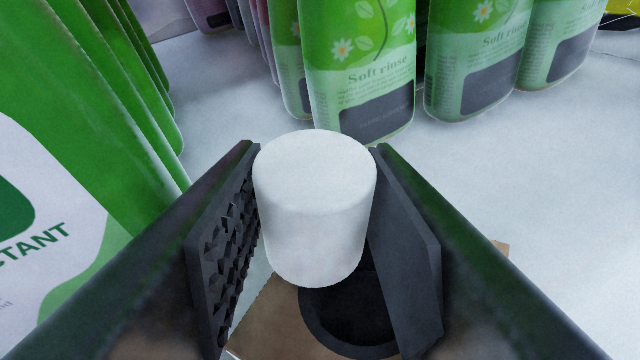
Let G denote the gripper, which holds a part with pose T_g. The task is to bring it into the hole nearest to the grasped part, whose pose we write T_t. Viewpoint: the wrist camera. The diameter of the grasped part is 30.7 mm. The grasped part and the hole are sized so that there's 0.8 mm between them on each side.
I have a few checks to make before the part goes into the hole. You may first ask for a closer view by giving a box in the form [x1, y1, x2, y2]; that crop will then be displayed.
[200, 0, 560, 360]
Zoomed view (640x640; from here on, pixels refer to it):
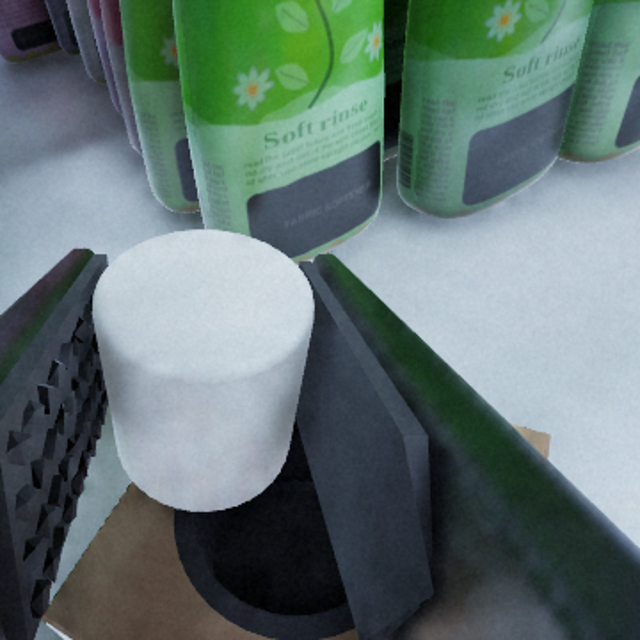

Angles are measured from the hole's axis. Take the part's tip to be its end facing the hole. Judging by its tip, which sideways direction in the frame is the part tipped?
Left

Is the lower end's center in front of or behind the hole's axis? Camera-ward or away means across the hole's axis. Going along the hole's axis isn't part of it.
Behind

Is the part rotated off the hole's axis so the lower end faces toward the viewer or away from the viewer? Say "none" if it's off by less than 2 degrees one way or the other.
Away

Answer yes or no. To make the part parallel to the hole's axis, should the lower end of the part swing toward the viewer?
Yes

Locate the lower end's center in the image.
x=203, y=432

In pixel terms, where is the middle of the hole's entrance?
x=289, y=506

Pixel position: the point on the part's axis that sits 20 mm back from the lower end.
x=203, y=358

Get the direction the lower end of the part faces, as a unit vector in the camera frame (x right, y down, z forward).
[-0.01, 0.72, 0.70]

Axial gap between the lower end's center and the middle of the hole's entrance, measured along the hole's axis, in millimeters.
4.0 mm

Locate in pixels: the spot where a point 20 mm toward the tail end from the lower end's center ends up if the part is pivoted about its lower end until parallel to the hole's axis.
x=179, y=357

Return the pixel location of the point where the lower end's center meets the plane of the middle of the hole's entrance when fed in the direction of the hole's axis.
x=207, y=445
